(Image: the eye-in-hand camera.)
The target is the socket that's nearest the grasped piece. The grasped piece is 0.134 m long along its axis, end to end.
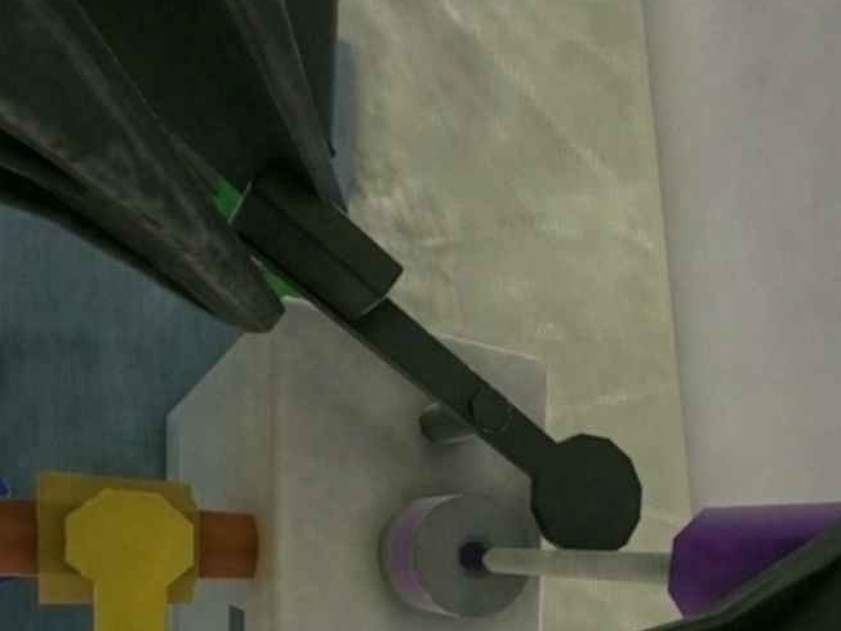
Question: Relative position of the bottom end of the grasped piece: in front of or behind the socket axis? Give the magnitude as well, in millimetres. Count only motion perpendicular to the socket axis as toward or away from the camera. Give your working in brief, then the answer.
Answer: Leading end at (487, 559), socket at (476, 556)
Gap along the axis ≈ 10.8 mm
Pushed straight in, it lands at (466, 558)
Its miss has a component of 9.5 px toward the viewer
Scale that way ≈ 4.27 px/mm
Offset = 9.5 / 4.27 = 2.2 mm
Final answer: In front, 2.2 mm
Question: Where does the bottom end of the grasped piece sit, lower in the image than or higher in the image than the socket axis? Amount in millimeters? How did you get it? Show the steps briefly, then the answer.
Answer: Leading end at (487, 559), socket at (476, 556)
Gap along the axis ≈ 10.8 mm
Pushed straight in, it lands at (466, 558)
Its miss has a component of 2.1 px toward the bottom of the picture
Scale that way ≈ 4.46 px/mm
Offset = 2.1 / 4.46 = 0.5 mm
Final answer: Lower, 0.5 mm
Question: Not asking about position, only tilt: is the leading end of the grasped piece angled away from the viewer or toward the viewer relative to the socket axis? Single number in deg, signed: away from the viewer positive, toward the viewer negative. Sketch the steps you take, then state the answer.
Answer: If it were straight, the grasped piece would be seen about 25° from end-on
It's seen about 26° from end-on
Its tail end leans 26 - 25 = 1° away from the viewer, so its leading end points toward the viewer
Final answer: -1
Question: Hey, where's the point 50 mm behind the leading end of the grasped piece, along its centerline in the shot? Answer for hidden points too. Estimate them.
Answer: (627, 567)
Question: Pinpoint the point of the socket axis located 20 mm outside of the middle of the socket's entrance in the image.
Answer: (518, 558)
